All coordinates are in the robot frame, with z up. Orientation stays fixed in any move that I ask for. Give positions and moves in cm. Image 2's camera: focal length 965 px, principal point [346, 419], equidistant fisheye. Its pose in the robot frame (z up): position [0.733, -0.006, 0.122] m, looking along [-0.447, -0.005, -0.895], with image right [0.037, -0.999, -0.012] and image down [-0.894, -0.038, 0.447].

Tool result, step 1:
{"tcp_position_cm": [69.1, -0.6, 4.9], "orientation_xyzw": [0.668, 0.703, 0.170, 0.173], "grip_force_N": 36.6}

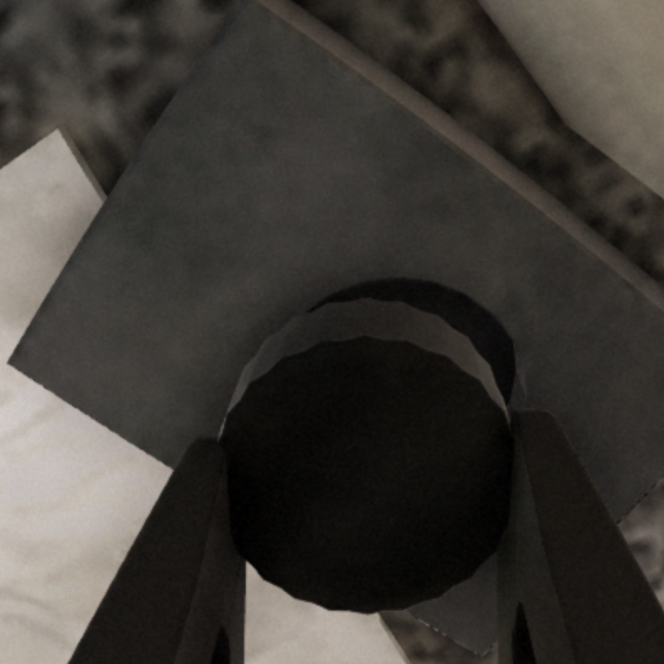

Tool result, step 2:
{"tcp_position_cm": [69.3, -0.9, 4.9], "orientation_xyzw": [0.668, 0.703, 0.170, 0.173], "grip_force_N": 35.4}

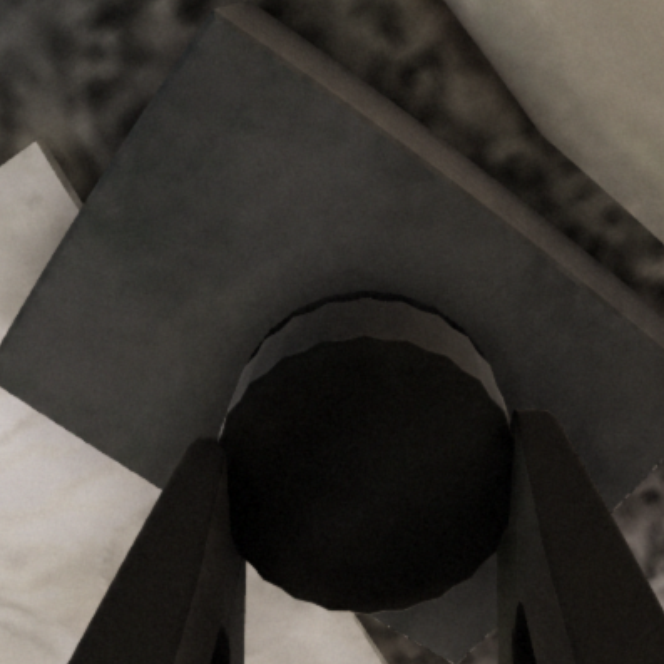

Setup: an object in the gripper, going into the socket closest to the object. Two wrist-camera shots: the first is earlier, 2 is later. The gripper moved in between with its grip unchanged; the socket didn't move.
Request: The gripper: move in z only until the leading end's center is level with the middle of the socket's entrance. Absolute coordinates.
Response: [69.3, -0.9, 3.8]
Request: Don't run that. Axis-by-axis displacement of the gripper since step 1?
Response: [0.2, -0.3, 0.0]
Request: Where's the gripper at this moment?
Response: [69.3, -0.9, 4.9]
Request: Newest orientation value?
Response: [0.668, 0.703, 0.170, 0.173]
